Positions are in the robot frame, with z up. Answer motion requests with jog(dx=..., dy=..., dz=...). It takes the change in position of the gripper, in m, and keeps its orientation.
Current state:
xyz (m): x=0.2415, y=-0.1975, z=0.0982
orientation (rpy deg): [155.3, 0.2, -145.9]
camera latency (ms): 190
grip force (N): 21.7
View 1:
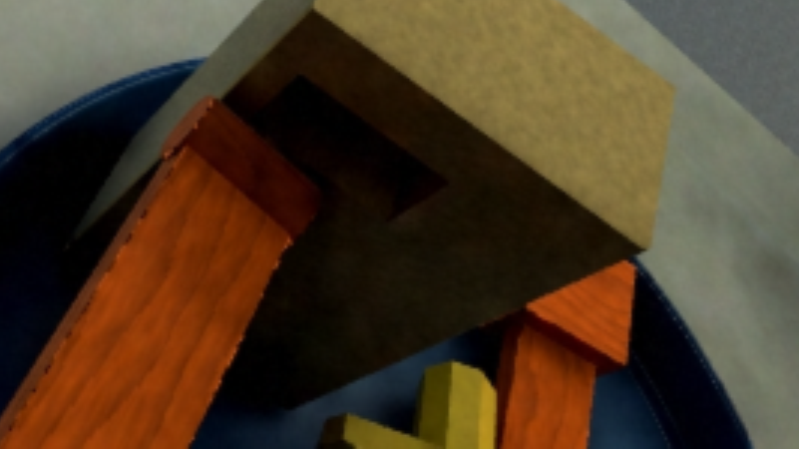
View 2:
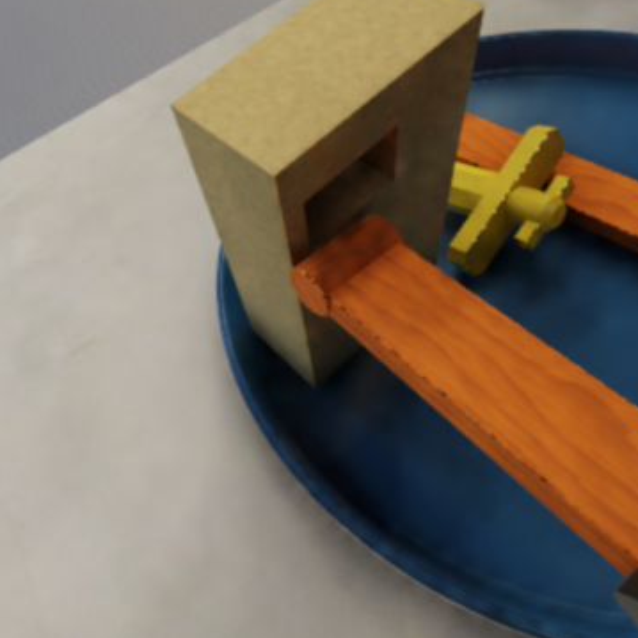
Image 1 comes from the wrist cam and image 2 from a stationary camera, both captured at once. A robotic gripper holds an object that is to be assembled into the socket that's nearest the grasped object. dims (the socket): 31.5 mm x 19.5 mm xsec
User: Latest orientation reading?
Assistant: [155.3, 0.2, -145.9]
